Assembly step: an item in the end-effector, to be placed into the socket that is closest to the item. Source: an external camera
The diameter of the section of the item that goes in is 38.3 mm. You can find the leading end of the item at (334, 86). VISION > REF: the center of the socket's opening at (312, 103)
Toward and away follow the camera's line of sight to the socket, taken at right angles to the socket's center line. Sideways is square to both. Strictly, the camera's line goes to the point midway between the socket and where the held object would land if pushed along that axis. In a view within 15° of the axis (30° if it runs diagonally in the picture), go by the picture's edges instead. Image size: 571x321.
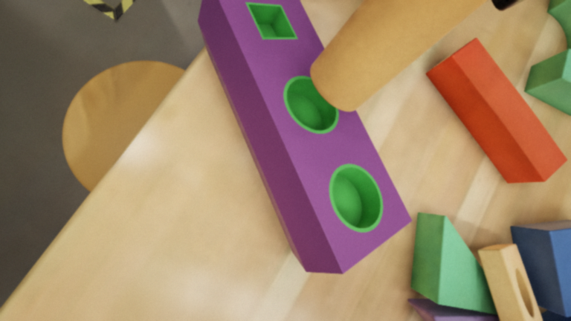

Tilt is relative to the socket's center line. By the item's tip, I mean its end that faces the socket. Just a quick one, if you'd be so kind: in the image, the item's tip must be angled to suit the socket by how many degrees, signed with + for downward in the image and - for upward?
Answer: -2°
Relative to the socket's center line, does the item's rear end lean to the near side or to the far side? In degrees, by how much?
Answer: far side, 8°
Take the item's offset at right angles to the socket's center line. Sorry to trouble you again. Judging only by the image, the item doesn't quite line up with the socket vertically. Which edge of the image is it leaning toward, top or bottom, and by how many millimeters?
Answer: Bottom, 1.7 mm
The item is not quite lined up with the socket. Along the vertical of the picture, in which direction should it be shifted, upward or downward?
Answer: Upward
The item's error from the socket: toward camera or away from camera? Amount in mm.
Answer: Toward camera, 3.9 mm.
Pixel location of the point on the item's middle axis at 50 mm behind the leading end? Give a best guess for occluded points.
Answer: (405, 15)
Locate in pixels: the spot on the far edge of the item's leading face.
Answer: (345, 76)
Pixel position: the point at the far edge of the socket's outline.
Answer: (326, 90)
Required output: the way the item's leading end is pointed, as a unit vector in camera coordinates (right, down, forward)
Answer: [-0.51, 0.44, 0.74]
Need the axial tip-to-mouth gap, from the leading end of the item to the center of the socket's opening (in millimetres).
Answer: 26.4 mm
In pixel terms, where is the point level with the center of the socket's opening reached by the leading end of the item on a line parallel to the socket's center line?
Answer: (311, 108)
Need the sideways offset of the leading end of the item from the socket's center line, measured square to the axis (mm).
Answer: 4.2 mm
